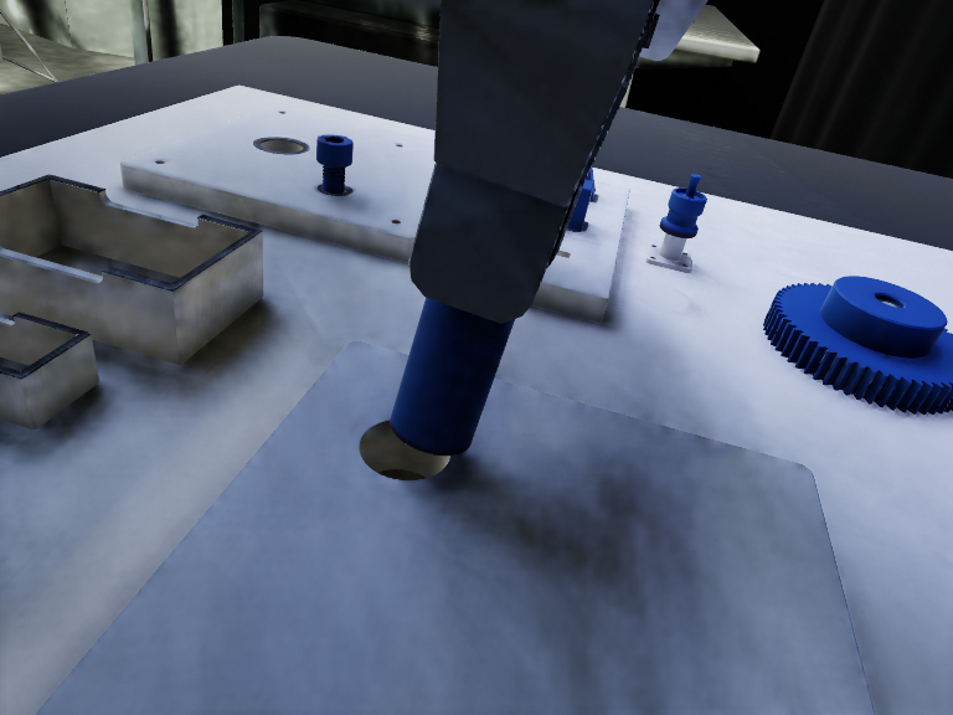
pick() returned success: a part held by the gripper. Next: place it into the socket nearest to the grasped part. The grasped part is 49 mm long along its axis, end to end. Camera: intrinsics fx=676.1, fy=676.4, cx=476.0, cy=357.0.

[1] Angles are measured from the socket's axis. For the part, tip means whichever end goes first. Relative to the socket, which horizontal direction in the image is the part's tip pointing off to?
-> Left
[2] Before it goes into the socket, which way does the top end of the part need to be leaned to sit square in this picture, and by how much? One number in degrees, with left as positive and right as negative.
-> 8°
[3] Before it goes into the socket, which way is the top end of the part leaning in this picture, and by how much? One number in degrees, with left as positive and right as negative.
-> -8°
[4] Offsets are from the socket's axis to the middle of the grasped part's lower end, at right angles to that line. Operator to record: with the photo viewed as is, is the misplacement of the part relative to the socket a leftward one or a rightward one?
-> Rightward
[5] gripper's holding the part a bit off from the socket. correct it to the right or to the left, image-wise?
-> to the left
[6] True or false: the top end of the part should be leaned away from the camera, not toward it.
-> False
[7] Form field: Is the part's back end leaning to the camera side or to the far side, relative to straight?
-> The back end leans 10° to the far side.
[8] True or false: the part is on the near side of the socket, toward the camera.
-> True
